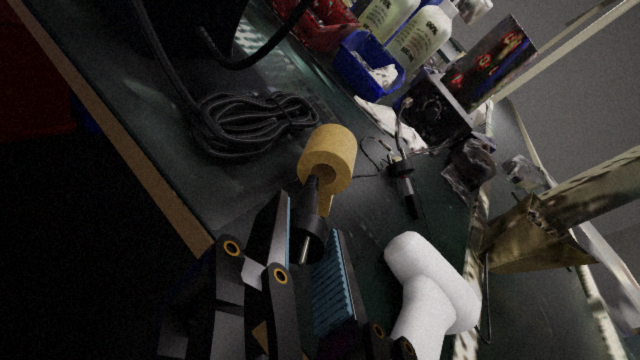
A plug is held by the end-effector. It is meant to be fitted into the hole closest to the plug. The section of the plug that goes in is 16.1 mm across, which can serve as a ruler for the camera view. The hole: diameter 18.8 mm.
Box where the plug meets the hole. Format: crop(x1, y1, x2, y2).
crop(270, 140, 370, 240)
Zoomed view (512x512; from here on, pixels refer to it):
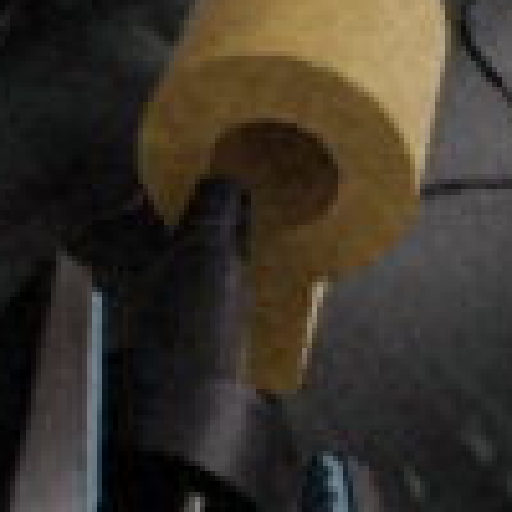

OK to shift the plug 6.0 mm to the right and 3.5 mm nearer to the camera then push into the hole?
Not yet. Tilt the plug's back end 4° to the left, pivoting on its leading end. Then make that move, and guide it straight in.
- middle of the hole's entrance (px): x=273, y=175
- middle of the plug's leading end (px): x=224, y=187
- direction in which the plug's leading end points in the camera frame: [0.13, -0.61, 0.78]
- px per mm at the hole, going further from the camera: 5.6
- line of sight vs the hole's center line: 38°
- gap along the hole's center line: 1.9 mm
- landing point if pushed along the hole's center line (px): x=227, y=179
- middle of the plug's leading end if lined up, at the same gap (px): x=271, y=183
